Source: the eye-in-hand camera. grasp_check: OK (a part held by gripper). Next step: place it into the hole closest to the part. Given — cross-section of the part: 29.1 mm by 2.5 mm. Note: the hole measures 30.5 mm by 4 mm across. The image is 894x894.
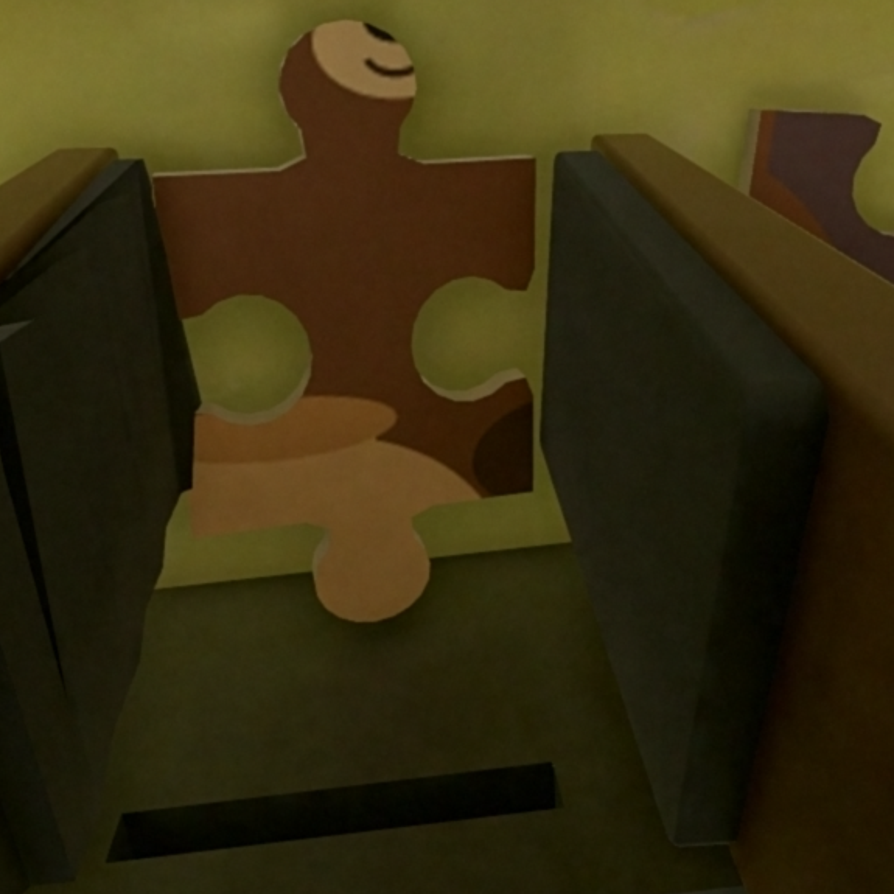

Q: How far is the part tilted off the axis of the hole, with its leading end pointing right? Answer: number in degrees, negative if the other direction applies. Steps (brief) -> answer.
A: Leading end at (373, 613)
50 mm back along its center line: (343, 20)
If it were straight, that would be at (295, 23)
The difference has a component of 48.5 px right
At about 13.78 px/mm, that's 48.5 / 13.78 = 3.5 mm
Its back end leans asin(3.5 / 50) = 4° that way, so its leading end points left
Final answer: -4
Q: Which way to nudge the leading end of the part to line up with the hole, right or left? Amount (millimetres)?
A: Left, 4.9 mm
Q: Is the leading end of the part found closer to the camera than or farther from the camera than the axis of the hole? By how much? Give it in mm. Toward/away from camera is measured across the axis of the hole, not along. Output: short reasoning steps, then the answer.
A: Leading end at (373, 613), hole at (337, 810)
Gap along the axis ≈ 1.7 mm
Pushed straight in, it lands at (375, 628)
Its miss has a component of 167.5 px farther from the camera
Scale that way ≈ 8.93 px/mm
Offset = 167.5 / 8.93 = 18.8 mm
Final answer: Farther, 18.8 mm
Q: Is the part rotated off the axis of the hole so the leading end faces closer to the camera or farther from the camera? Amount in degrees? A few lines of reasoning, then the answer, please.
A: If it were straight, the part would be seen about 55° from end-on
It's seen about 55° from end-on
Its back end leans 55 - 55 = 0°
Final answer: 0°
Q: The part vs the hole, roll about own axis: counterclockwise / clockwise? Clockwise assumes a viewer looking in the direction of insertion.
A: Counterclockwise
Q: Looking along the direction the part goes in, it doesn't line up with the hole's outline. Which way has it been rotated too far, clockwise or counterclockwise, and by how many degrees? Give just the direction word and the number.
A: counterclockwise 10
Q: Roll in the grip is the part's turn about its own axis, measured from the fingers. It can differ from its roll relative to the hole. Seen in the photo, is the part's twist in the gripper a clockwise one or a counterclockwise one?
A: It's a counterclockwise twist.
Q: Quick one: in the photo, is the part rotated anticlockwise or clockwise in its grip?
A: It's rotated anticlockwise in its grip.
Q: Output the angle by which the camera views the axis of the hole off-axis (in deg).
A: 44°
